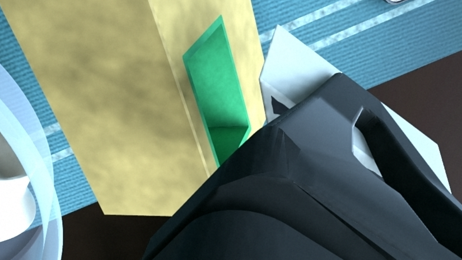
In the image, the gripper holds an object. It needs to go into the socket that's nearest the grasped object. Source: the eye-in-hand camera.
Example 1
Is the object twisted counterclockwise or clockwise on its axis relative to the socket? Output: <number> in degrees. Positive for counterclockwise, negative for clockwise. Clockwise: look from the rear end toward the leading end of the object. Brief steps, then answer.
Across its leading end, its midline runs from [268, 47] to [290, 182]
Matched to the socket, that would run from [268, 46] to [290, 183]
So it's rolled about 2° counterclockwise
=> 2
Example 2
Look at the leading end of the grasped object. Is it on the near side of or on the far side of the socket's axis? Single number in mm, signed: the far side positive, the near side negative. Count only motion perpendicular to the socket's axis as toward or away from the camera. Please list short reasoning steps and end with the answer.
Leading end at [280, 121], socket at [222, 99]
Gap along the axis ≈ 27.3 mm
Pushed straight in, it lands at [183, 125]
Its miss has a component of 40.3 px to the near side
Scale that way ≈ 1.48 px/mm
Offset = 40.3 / 1.48 = 27.2 mm
=> -27.2
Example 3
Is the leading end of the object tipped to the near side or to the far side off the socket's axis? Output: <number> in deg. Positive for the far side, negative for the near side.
-6
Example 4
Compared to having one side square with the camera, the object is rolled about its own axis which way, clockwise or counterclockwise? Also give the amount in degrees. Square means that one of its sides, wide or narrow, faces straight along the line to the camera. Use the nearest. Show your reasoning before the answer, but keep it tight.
Across its leading end, its midline runs from [268, 47] to [290, 182]
Square to the camera, that would run from [276, 41] to [284, 202]
So it's rolled about 34° counterclockwise
=> counterclockwise, 34°
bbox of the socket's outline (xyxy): [186, 22, 248, 177]
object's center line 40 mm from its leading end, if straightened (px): [451, 113]
